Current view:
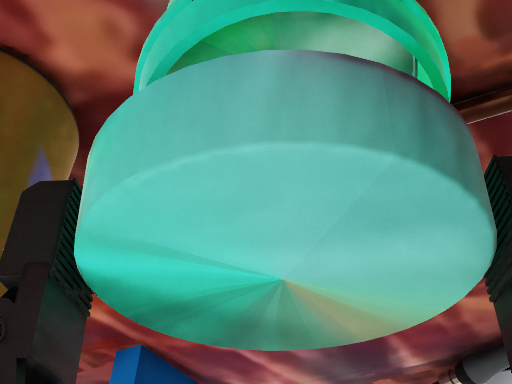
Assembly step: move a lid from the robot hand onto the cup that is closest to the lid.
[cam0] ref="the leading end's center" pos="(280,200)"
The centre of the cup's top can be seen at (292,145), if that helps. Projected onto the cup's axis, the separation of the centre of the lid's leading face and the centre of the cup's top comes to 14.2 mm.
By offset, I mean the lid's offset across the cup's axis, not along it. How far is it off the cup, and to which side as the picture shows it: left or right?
2.6 mm to the left
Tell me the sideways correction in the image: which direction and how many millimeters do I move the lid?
Right, 2.6 mm
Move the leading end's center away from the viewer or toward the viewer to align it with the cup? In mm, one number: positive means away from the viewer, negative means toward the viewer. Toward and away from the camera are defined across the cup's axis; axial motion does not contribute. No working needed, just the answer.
-0.4
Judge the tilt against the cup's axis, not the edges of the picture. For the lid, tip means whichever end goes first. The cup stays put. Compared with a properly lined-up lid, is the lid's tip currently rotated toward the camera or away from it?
The tip is rotated 9° toward the camera.
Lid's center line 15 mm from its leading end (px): (283,277)
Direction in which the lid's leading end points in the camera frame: [0.00, -0.80, 0.59]
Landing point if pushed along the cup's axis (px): (278,147)
